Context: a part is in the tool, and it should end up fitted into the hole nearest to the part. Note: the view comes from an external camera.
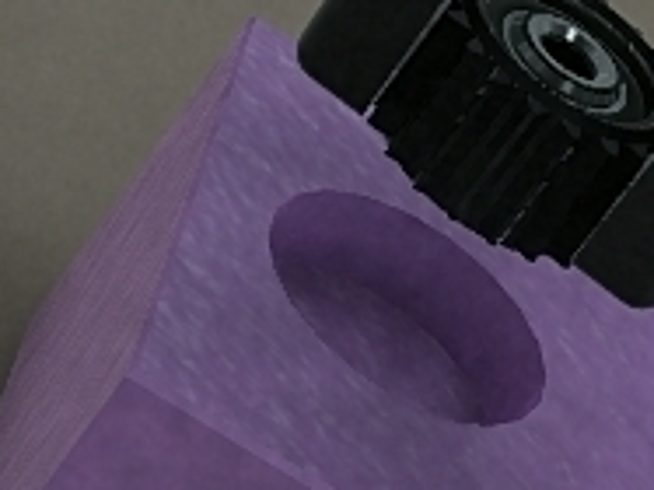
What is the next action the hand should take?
Move the part 1.6 mm right. Then guide it straight in.
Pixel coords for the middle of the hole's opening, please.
(408, 306)
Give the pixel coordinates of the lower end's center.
(482, 170)
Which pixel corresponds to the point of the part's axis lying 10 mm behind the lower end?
(564, 62)
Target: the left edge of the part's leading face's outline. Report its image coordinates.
(362, 78)
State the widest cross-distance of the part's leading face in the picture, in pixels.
300 px
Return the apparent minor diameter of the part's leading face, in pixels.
136 px
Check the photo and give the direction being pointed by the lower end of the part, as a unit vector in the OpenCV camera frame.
[-0.54, 0.72, 0.43]
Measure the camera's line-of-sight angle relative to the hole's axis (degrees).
60°
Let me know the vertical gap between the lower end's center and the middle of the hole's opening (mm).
11.7 mm
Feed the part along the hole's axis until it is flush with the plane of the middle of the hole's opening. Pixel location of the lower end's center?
(389, 292)
